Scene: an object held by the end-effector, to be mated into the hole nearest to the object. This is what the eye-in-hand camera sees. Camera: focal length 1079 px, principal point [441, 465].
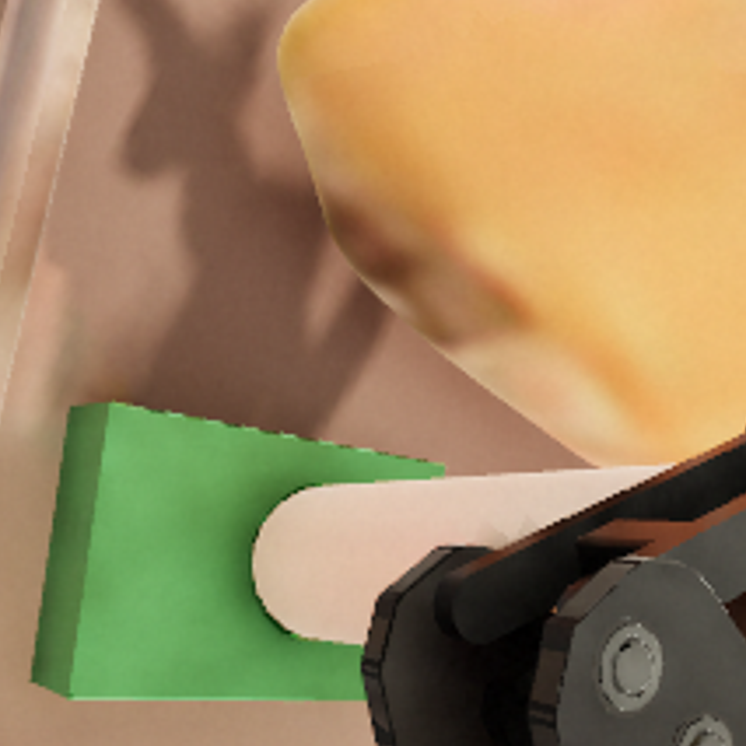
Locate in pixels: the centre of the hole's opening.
[323, 562]
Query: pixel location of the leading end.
[317, 561]
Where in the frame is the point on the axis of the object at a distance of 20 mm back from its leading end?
[370, 563]
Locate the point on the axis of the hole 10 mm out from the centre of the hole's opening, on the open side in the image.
[348, 565]
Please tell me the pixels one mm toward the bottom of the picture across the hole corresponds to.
4.5
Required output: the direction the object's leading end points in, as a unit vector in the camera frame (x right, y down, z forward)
[-0.63, 0.05, 0.77]
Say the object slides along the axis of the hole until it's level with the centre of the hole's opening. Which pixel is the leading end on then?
[311, 561]
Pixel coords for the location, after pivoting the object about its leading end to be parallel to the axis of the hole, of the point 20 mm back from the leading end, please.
[370, 569]
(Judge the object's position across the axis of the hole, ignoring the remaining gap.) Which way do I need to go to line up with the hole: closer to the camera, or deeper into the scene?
Deeper into the scene.
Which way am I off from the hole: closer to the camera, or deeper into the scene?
Closer to the camera.
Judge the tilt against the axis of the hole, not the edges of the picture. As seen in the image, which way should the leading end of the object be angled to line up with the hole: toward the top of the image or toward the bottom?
top
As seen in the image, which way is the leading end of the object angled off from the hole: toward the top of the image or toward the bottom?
bottom
